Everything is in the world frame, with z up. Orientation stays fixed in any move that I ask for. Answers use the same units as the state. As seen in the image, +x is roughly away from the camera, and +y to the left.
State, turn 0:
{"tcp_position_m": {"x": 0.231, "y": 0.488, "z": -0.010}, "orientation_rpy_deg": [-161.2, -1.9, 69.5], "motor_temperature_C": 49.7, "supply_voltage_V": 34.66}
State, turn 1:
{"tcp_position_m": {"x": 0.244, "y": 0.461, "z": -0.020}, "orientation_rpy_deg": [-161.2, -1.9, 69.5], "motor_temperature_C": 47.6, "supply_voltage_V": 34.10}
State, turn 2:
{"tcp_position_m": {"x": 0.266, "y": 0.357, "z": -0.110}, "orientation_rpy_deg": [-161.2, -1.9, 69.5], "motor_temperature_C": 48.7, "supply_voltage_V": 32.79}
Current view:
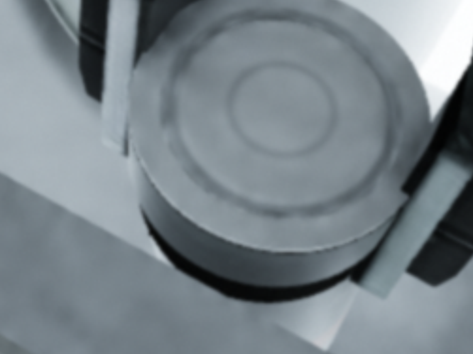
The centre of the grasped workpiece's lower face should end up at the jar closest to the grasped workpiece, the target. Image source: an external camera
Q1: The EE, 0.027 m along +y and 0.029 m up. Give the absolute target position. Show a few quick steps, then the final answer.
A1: Now at {"x": 0.266, "y": 0.357, "z": -0.110}
Move by {"x": 0.000, "y": 0.027, "z": 0.029}
x: 0.266 + 0.000 = 0.266
y: 0.357 + 0.027 = 0.384
z: -0.110 + 0.029 = -0.081
So: {"x": 0.266, "y": 0.384, "z": -0.081}
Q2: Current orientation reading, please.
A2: [-161.2, -1.9, 69.5]
